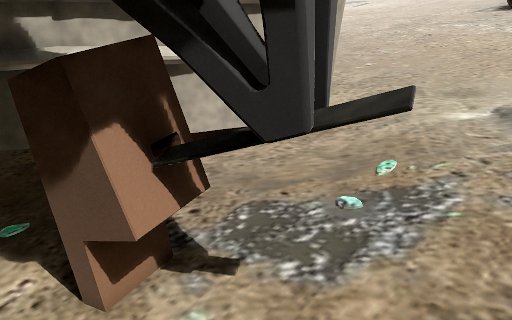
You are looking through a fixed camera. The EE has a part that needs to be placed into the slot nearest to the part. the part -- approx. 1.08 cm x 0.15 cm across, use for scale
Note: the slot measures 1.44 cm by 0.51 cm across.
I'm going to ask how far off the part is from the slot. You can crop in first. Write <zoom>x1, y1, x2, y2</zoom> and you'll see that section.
<zoom>90, 80, 270, 260</zoom>
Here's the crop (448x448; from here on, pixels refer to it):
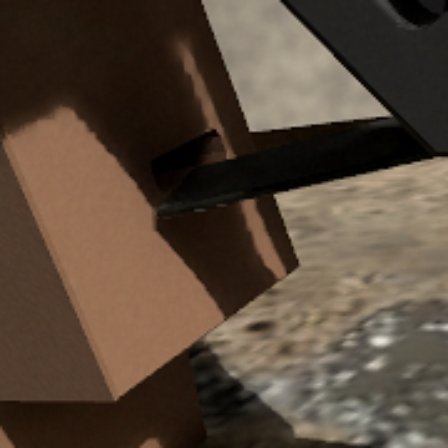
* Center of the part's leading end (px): [176, 193]
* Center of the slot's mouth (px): [190, 160]
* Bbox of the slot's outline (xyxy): [147, 126, 229, 196]
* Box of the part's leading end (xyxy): [154, 169, 197, 219]
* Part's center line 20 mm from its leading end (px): [287, 167]
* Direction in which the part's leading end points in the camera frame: [-0.83, 0.17, 0.54]
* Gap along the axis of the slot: 1.3 mm
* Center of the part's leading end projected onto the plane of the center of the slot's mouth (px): [169, 194]
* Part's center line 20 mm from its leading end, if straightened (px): [282, 176]
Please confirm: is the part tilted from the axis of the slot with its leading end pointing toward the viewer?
Yes
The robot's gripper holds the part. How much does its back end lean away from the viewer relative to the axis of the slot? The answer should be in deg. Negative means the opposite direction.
+4
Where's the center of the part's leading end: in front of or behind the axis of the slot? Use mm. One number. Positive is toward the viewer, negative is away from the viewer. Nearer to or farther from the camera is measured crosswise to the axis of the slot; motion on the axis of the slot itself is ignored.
+4.8
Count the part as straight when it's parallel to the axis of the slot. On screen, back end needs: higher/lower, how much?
Lower, 3°
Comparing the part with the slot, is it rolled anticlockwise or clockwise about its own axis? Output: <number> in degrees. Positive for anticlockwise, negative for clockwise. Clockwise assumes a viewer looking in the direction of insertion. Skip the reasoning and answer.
+14
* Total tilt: 5°
